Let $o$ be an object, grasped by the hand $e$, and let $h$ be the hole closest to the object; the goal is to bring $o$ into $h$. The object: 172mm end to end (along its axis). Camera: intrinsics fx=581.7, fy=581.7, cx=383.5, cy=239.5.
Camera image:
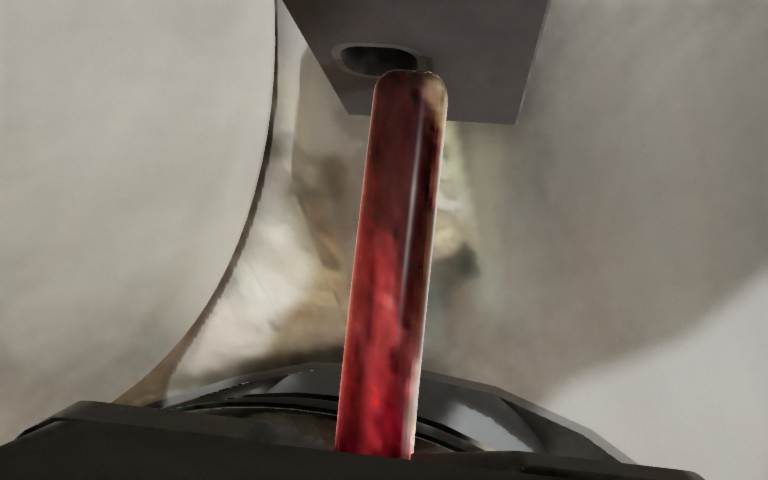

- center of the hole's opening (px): (379, 62)
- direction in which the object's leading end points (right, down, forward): [0.10, -0.99, 0.09]
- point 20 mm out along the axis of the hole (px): (369, 152)
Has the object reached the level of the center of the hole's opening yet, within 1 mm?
no
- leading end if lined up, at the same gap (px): (378, 74)
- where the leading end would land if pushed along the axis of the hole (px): (414, 62)
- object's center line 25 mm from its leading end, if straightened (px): (400, 191)
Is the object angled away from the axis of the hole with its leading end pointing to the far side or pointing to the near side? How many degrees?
1° to the near side
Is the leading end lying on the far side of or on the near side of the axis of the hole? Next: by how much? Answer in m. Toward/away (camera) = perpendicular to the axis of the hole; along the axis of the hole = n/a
0.002 m to the near side
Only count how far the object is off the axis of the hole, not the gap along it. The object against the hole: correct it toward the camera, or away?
away
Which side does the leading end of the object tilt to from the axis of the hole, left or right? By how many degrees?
0°
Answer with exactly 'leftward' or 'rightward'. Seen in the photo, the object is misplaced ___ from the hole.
rightward
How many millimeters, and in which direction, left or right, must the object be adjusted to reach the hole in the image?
7 mm, left
